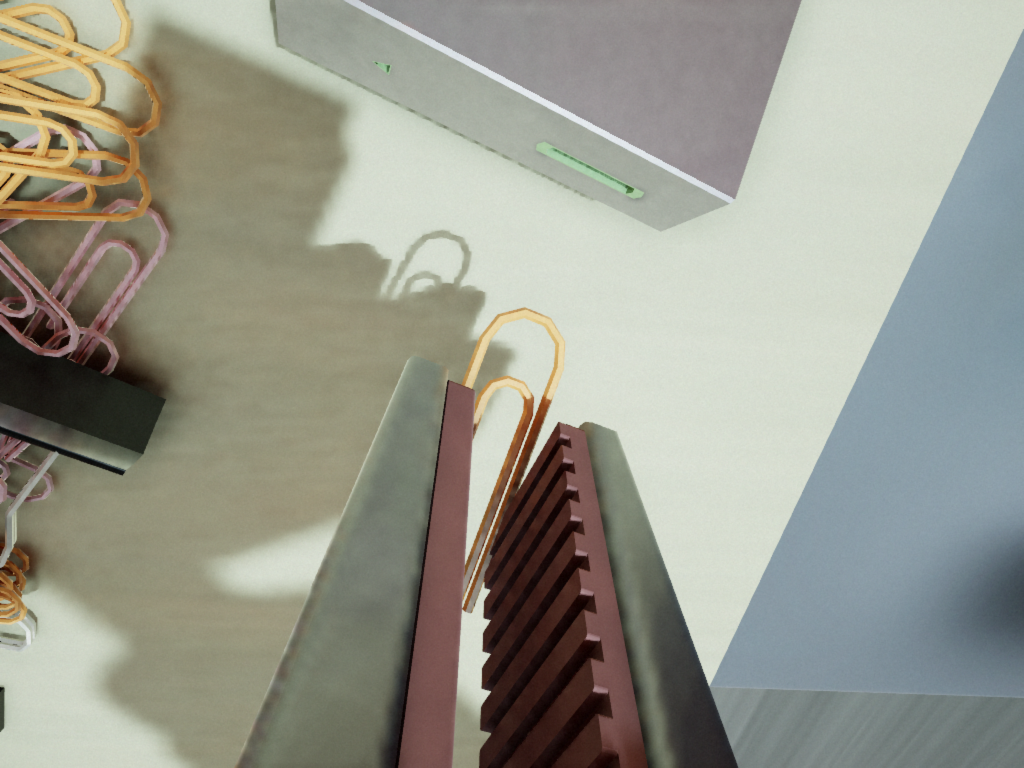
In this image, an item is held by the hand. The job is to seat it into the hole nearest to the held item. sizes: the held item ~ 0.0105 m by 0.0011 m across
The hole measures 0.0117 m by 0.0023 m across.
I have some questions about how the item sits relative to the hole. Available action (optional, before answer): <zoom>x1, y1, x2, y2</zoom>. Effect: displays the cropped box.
<zoom>240, 80, 750, 590</zoom>
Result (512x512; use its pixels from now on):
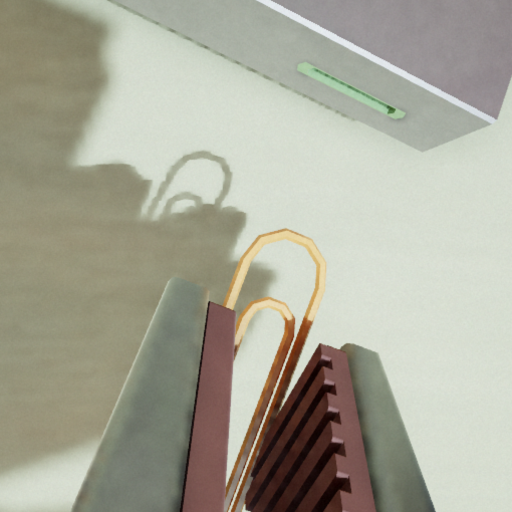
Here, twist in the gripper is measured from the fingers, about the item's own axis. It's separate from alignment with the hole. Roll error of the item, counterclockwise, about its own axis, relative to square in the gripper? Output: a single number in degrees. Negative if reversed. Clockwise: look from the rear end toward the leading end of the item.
0.4
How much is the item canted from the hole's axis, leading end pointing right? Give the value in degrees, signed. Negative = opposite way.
1.1
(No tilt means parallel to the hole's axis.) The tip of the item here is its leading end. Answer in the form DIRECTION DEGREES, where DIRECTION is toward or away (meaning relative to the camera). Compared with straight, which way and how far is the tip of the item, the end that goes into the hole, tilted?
toward 4.6
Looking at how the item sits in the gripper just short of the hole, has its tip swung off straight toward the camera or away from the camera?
Its tip has swung 4.6° toward the camera.
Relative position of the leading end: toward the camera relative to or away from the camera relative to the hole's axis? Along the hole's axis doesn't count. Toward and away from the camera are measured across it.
toward
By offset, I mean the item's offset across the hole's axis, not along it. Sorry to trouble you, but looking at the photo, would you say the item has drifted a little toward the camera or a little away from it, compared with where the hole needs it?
toward
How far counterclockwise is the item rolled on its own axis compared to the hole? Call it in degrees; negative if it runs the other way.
3.8
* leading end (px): (299, 233)
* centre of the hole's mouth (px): (351, 91)
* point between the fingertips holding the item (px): (242, 404)
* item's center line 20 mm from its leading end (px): (236, 399)
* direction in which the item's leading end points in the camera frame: [0.35, -0.94, 0.01]
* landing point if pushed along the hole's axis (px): (351, 85)
